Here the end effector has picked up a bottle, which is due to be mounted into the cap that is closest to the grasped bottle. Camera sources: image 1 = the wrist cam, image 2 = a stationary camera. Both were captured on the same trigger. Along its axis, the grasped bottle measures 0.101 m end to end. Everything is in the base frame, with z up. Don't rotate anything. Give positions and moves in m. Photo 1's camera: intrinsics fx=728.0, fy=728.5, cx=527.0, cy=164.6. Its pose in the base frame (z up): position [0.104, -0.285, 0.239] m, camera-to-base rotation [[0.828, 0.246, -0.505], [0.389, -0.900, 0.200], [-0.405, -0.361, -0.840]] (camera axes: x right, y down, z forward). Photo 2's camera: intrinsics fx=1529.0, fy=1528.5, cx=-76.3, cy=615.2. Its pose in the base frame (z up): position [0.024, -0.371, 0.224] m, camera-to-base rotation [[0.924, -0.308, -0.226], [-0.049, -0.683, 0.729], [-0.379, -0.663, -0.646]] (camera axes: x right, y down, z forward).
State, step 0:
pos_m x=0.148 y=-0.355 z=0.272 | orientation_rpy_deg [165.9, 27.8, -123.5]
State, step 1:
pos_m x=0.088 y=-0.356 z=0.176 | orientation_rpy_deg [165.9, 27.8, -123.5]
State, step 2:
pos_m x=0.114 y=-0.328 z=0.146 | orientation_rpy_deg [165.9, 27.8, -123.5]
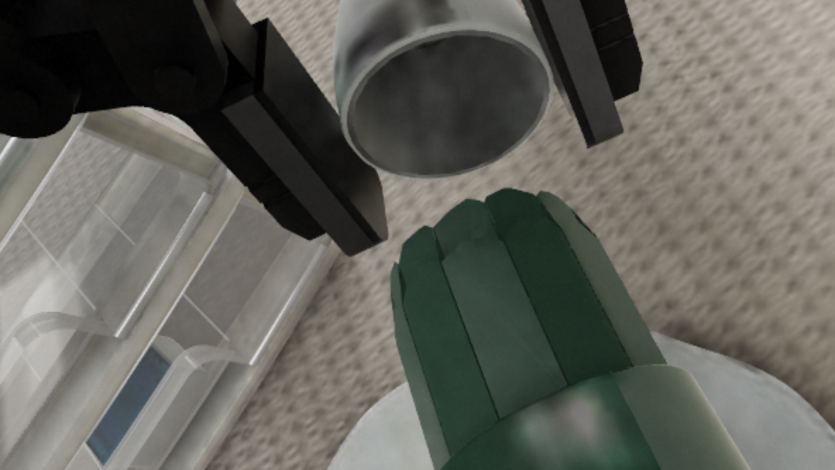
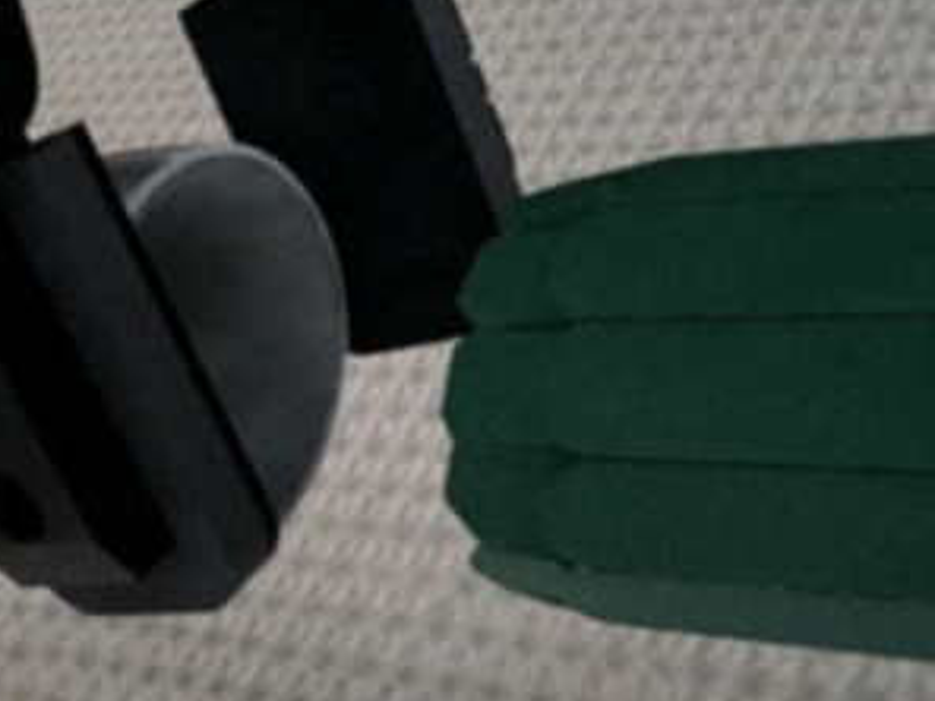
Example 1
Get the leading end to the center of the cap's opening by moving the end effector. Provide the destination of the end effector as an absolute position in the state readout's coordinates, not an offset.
x=0.094 y=-0.306 z=0.142
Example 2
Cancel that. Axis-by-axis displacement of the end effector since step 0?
x=-0.034 y=0.027 z=-0.126
